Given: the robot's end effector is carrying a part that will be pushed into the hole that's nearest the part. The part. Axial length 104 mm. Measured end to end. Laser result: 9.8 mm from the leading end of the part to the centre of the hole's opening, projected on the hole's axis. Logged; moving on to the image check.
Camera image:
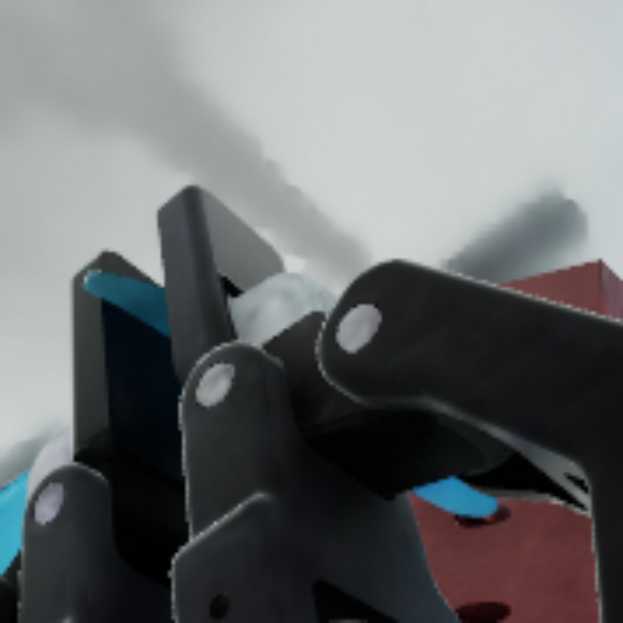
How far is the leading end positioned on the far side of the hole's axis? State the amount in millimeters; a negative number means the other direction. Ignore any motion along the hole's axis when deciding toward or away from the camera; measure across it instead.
-6

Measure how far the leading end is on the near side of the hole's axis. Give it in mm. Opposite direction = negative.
6

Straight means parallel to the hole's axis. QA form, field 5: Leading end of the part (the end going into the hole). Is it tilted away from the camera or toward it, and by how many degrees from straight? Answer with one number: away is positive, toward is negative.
-3.2°

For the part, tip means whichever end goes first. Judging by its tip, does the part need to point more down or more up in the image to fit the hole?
up

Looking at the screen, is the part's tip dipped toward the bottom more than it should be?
Yes
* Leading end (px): (485, 511)
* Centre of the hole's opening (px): (482, 515)
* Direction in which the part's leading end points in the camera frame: [0.63, 0.51, 0.59]
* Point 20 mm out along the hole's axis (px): (435, 496)
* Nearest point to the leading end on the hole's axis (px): (459, 506)
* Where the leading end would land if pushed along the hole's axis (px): (506, 520)
